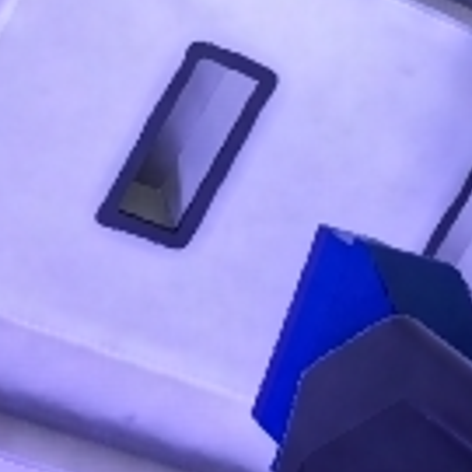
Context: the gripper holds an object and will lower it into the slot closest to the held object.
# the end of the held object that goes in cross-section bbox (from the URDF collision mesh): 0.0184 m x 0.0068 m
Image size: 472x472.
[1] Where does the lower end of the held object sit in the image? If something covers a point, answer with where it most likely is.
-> (316, 327)
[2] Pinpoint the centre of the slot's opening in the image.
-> (188, 146)
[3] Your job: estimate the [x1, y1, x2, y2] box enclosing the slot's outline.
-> [114, 55, 262, 234]
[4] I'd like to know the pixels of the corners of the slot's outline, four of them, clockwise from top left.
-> (201, 55), (262, 81), (176, 234), (114, 210)
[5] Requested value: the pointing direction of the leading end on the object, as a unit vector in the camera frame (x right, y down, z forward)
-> [-0.43, -0.17, 0.89]
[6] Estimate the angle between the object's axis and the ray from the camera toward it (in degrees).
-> 31.2°
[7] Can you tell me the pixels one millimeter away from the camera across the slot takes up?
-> 8.4
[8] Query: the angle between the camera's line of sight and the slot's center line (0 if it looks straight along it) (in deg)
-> 27.9°
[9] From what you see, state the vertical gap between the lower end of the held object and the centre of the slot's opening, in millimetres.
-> 34.8 mm
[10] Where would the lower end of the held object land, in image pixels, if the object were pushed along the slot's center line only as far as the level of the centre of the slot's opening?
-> (236, 159)
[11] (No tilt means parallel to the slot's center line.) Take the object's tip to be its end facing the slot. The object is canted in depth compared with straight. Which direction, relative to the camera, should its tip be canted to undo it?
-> Toward the camera
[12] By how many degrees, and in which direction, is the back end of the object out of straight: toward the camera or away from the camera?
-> 5.6°, toward the camera
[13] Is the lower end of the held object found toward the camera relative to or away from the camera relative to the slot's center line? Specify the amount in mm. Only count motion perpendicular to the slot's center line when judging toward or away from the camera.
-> Away, 3.8 mm
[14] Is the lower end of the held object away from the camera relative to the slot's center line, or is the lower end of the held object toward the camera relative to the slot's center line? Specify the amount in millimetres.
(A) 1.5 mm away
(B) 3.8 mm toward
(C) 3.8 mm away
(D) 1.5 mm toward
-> C
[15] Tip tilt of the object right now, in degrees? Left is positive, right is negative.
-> +12.0°
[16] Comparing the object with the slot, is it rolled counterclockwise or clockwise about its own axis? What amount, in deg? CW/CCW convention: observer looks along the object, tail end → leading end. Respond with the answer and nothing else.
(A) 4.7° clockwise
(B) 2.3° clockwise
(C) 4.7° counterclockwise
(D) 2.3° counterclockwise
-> C
